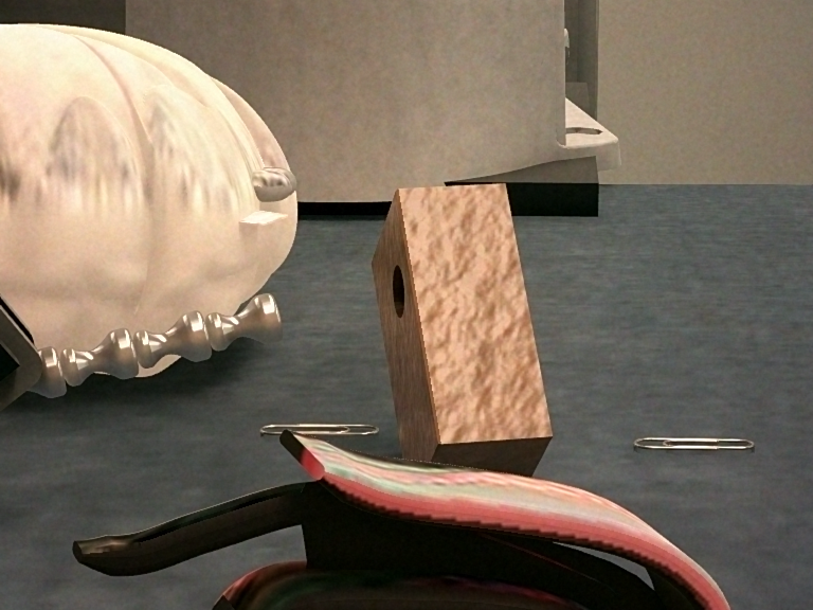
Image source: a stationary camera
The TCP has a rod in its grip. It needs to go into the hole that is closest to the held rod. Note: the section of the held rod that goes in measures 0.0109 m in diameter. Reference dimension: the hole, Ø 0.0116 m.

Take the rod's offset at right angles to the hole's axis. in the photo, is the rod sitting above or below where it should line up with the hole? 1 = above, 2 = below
2
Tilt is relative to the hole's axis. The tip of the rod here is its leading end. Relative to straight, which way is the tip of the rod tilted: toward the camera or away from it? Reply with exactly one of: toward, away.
toward
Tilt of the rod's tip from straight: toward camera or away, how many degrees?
Toward, 2°
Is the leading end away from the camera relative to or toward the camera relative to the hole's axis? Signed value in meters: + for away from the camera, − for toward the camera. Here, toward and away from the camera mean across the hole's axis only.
0.0032
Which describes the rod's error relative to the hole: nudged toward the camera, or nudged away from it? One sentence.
It's nudged away from the camera.
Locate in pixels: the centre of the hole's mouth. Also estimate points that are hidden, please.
(398, 291)
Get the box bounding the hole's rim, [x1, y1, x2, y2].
[392, 265, 404, 318]
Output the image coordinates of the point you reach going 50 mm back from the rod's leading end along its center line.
(52, 372)
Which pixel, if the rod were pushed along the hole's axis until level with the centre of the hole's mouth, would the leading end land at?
(396, 309)
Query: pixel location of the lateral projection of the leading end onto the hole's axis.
(278, 298)
